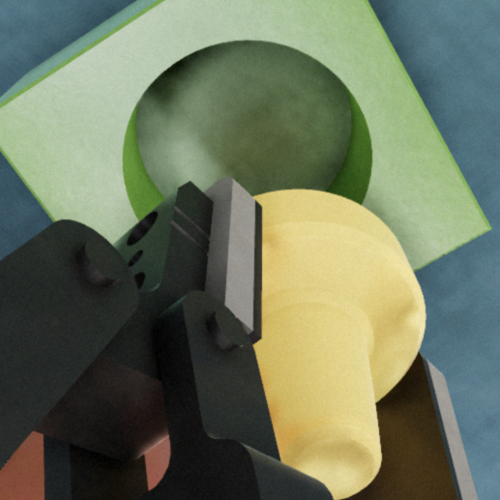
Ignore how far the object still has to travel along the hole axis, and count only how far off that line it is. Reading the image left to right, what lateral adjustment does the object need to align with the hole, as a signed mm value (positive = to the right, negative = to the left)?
-4.5 mm
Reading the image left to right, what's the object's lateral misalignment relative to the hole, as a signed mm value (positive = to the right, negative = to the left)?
+4.5 mm
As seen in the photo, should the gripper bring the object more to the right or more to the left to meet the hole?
It should bring it more to the left.
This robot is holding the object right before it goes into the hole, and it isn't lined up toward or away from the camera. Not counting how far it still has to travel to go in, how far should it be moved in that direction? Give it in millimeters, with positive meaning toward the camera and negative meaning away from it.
+22.0 mm
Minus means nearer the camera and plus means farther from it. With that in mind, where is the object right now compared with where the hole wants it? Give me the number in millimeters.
+22.0 mm
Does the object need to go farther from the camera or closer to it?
Closer to the camera, by 22.0 mm.
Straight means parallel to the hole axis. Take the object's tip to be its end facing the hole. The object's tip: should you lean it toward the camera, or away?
away
